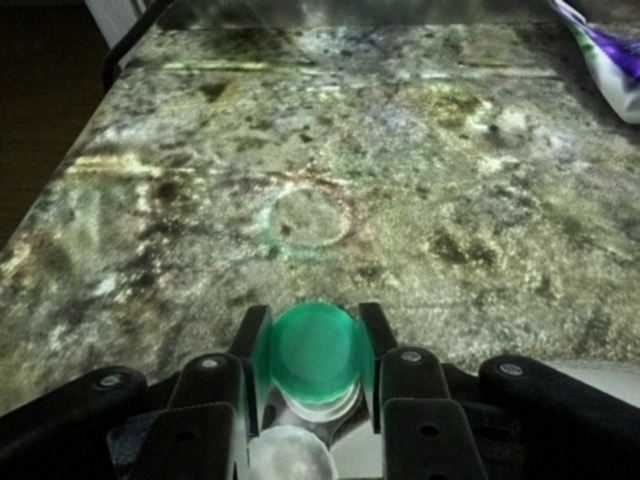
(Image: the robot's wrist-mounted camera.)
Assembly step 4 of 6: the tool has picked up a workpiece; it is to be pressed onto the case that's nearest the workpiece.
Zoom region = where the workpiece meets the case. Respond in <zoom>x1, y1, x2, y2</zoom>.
<zoom>230, 290, 420, 480</zoom>
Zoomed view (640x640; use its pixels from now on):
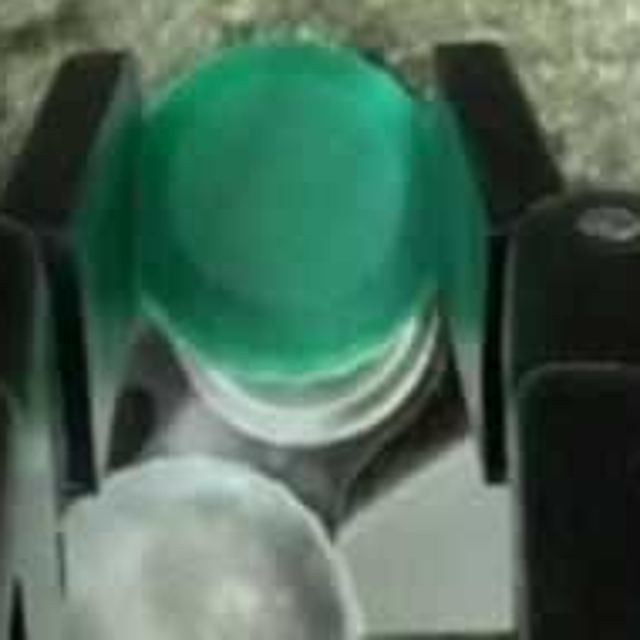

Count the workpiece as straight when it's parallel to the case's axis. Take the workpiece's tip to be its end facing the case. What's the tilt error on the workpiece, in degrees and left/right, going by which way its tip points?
4° left

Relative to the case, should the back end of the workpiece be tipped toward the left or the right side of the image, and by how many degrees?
Toward the left side, 4 degrees

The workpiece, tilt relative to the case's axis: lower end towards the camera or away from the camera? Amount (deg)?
Away, 5°

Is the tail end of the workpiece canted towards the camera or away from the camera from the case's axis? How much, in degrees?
Towards, 5°

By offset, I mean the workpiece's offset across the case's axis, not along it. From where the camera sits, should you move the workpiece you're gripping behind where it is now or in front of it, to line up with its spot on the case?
In front

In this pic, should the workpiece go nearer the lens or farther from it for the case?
Nearer
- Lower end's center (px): (284, 213)
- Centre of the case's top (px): (299, 283)
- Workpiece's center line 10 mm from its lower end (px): (285, 184)
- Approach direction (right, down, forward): [0.08, 0.56, 0.82]
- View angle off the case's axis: 16°
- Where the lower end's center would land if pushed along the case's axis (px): (288, 226)
